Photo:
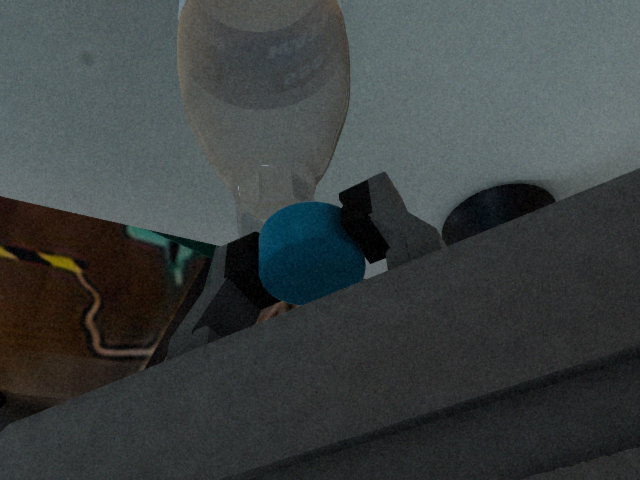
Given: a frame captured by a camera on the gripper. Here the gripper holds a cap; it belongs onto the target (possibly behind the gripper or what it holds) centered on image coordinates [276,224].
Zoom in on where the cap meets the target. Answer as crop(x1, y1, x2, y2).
crop(180, 80, 430, 330)
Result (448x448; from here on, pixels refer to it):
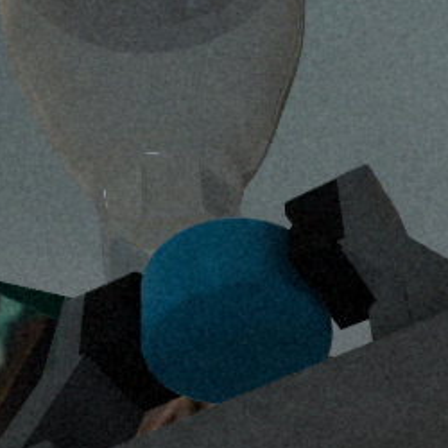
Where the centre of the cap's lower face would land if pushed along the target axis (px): [230, 259]
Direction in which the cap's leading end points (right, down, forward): [-0.07, -0.72, 0.69]
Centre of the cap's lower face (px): [232, 281]
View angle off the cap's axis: 46°
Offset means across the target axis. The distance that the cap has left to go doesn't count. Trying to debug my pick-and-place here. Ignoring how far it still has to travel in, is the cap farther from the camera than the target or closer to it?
Farther
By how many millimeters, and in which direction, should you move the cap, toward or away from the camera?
2 mm toward the camera
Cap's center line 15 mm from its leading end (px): [237, 348]
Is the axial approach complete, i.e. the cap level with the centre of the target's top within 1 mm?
No
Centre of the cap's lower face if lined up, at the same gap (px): [175, 281]
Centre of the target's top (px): [173, 258]
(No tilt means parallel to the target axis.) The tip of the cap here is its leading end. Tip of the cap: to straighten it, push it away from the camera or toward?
Toward
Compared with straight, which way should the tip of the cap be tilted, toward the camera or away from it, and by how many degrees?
Toward the camera, 4°
